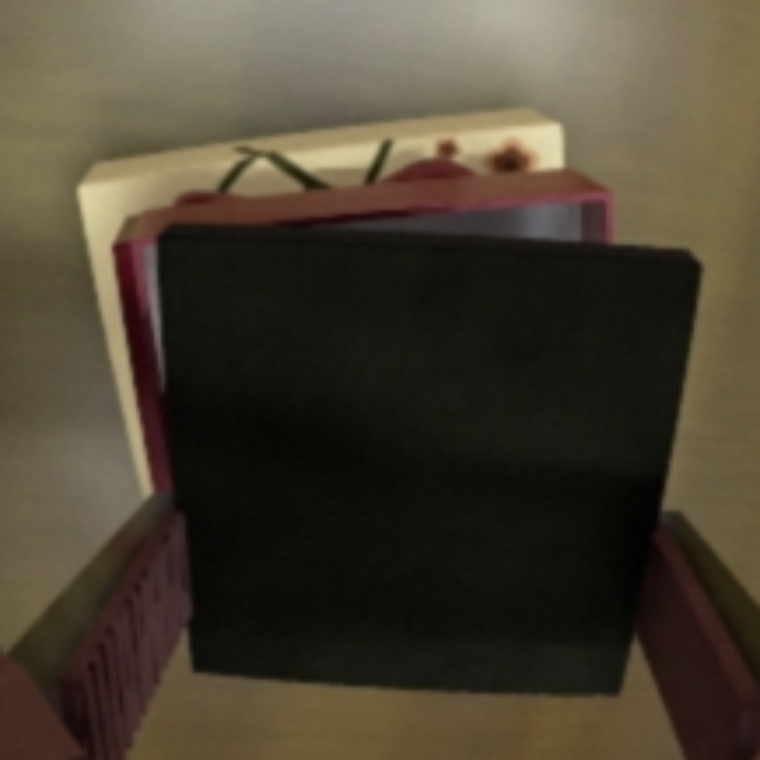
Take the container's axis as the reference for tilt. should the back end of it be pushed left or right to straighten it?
right
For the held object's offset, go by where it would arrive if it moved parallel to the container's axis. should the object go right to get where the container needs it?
no
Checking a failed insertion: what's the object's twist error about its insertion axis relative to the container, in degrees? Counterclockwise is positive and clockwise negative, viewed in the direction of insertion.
-6°
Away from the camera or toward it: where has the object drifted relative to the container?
Toward it
